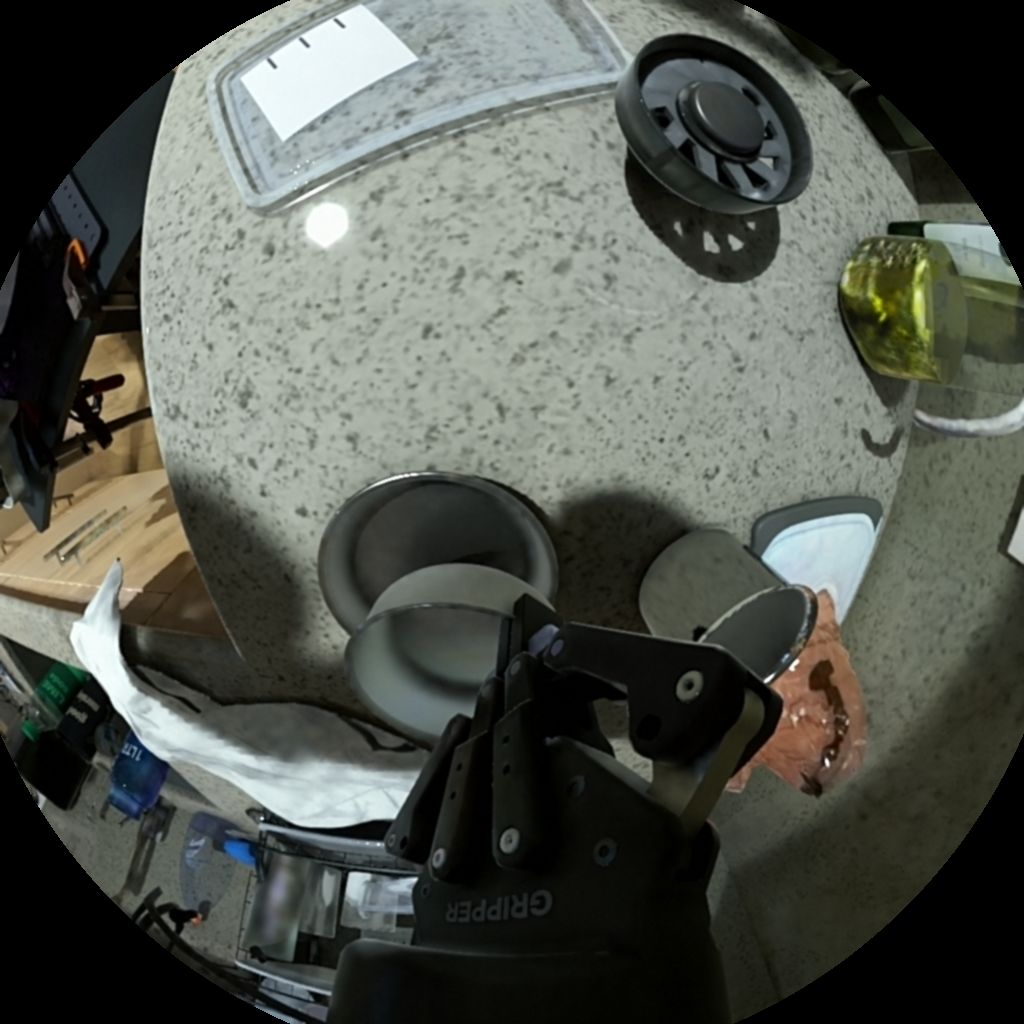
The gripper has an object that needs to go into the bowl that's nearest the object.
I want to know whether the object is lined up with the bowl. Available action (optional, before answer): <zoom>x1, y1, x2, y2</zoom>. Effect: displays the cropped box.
<zoom>150, 300, 670, 820</zoom>
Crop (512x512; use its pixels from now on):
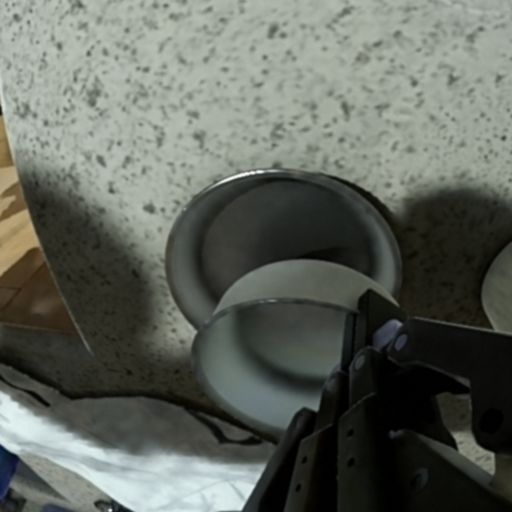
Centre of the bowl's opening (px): [281, 285]
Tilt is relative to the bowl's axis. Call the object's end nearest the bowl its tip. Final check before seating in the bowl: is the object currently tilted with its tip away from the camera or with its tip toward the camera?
It is tilted with its tip 2° toward the camera.
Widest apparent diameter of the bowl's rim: 227 px
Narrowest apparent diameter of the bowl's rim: 185 px
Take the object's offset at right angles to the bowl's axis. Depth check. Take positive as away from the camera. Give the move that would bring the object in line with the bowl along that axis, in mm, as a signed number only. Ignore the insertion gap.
-18.1
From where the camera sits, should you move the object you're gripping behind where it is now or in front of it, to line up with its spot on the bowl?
In front
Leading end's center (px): [313, 326]
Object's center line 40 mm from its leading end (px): [304, 384]
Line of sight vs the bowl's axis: 37°
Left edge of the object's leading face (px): [233, 315]
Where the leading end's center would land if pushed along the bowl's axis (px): [313, 312]
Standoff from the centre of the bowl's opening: 12.1 mm
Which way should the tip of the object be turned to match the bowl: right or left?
Left
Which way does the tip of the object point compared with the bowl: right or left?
Right
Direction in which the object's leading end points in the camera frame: [0.02, -0.45, 0.89]
